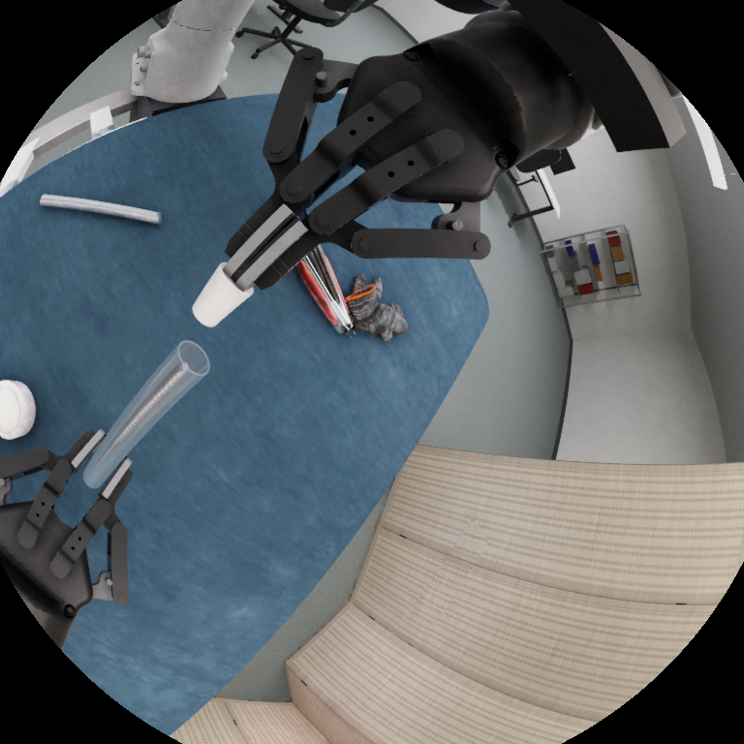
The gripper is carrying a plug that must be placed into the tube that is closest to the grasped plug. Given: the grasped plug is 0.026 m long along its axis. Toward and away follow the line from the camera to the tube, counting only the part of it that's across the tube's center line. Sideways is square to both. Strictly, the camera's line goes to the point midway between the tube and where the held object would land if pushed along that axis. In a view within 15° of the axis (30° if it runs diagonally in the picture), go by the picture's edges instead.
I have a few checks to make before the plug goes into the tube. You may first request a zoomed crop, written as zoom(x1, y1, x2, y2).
zoom(120, 270, 260, 410)
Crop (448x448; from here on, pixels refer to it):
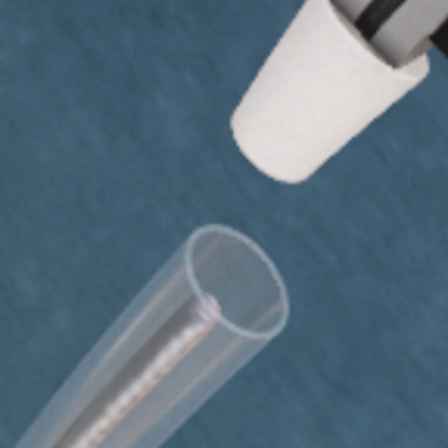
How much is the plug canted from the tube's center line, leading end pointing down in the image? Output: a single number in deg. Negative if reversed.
5
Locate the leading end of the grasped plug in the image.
(268, 147)
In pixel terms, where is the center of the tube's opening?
(239, 279)
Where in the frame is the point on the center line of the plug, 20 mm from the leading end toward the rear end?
(350, 53)
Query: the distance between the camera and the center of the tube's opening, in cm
15.2 cm
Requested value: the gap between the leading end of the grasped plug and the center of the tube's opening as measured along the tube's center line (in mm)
17.0 mm
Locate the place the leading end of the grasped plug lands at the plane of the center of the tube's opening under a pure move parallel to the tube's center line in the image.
(205, 212)
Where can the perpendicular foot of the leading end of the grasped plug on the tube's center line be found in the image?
(305, 215)
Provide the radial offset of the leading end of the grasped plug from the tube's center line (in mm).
12.6 mm
